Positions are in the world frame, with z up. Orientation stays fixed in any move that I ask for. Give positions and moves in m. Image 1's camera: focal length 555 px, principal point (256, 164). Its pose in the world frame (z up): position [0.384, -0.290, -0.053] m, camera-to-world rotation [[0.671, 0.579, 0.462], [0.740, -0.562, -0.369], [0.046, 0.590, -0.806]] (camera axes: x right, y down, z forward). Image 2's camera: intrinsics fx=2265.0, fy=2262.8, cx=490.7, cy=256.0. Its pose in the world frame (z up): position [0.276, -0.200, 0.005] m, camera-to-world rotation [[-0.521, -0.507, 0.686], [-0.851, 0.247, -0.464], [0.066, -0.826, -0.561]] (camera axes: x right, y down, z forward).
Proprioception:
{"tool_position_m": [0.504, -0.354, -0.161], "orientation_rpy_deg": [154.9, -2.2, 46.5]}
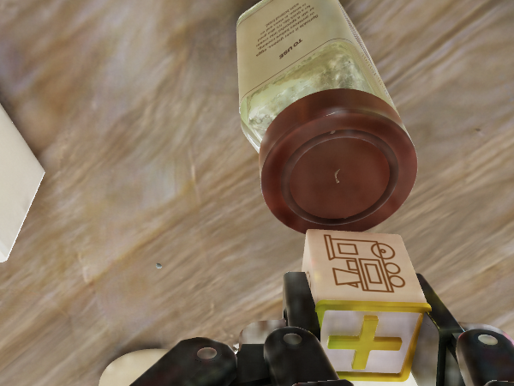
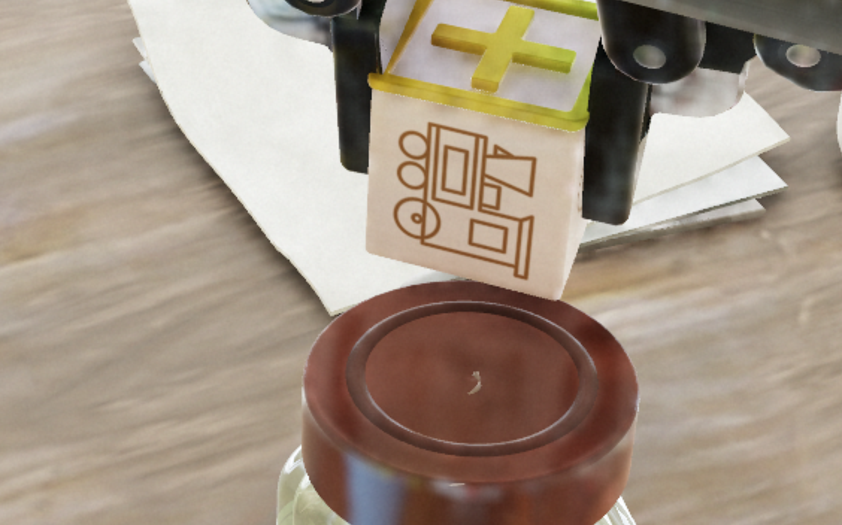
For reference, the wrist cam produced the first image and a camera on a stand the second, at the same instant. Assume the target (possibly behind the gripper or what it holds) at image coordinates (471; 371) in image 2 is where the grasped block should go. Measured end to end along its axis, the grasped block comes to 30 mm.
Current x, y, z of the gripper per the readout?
[0.504, -0.354, -0.161]
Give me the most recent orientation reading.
[154.9, -2.2, 46.5]
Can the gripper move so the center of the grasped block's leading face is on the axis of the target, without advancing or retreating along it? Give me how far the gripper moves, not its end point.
[-0.025, 0.017, 0.000]
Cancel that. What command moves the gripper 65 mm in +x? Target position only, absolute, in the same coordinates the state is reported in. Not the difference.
[0.569, -0.354, -0.161]
